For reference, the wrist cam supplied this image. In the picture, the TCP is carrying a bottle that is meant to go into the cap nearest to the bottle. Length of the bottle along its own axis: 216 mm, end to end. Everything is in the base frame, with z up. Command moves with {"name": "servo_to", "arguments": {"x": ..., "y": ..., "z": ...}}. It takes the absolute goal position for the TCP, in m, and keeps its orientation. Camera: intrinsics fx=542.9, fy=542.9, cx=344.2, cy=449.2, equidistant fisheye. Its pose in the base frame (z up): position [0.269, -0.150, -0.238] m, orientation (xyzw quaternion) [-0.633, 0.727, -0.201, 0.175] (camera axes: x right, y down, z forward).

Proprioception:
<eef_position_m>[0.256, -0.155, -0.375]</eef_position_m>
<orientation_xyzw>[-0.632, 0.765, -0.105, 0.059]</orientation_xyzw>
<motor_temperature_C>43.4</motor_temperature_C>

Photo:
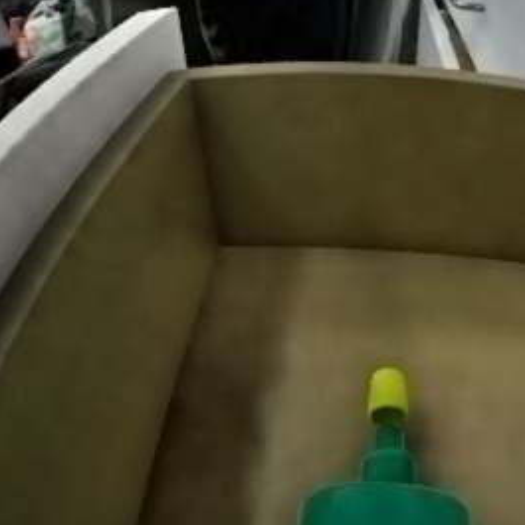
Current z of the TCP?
-0.375
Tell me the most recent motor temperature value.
43.4 C
